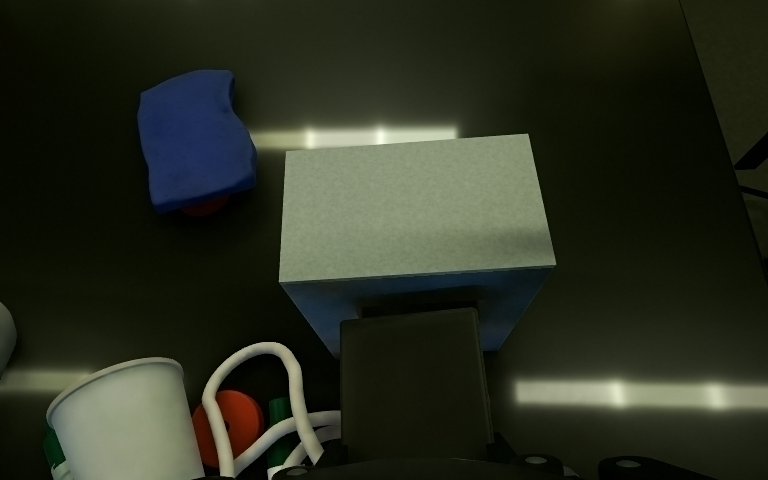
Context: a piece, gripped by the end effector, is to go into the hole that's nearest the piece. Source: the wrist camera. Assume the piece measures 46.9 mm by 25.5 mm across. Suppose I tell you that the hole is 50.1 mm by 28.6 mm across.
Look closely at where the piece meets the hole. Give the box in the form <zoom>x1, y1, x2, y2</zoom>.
<zoom>210, 170, 510, 470</zoom>
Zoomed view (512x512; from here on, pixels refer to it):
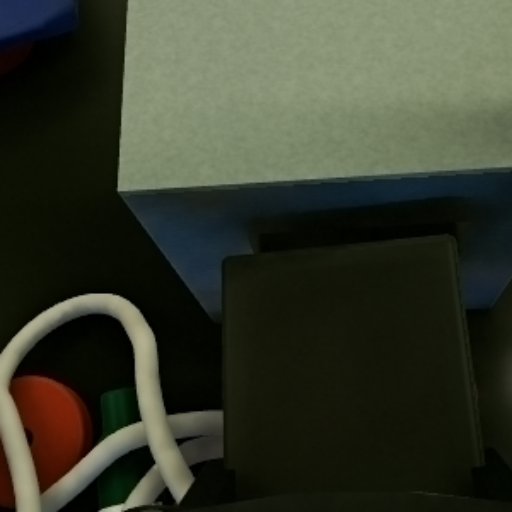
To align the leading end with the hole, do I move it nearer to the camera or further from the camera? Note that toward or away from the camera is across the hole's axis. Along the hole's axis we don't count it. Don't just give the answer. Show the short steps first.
Leading end at (343, 258), hole at (359, 246)
Gap along the axis ≈ 7.9 mm
Pushed straight in, it lands at (341, 222)
Its miss has a component of 25.2 px nearer to the camera
Scale that way ≈ 1.34 px/mm
Offset = 25.2 / 1.34 = 18.8 mm
=> Further
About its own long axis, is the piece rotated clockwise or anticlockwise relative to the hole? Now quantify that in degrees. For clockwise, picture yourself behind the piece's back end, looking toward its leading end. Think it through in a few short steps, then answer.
Across its leading end, its midline runs from (235, 269) to (456, 247)
Matched to the hole, that would run from (232, 265) to (455, 251)
So it's rolled about 8° anticlockwise
=> Anticlockwise, 8 degrees
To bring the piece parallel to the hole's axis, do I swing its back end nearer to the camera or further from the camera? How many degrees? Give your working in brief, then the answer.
If it were straight, the piece would be seen about 74° from end-on
It's seen about 76° from end-on
Its back end leans 76 - 74 = 2° further from the camera, so its leading end points nearer to the camera
=> Nearer, 2 degrees
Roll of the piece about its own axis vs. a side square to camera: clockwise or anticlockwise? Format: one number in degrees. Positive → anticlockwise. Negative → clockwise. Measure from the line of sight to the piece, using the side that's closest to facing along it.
+7
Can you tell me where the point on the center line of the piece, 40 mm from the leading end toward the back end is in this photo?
(358, 465)
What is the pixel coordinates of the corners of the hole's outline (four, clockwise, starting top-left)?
(246, 234), (475, 220), (459, 257), (259, 269)
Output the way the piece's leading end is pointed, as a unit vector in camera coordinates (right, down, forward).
[-0.05, -0.91, 0.40]
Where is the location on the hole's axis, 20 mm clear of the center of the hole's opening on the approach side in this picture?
(366, 333)
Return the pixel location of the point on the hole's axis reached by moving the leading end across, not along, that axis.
(362, 279)
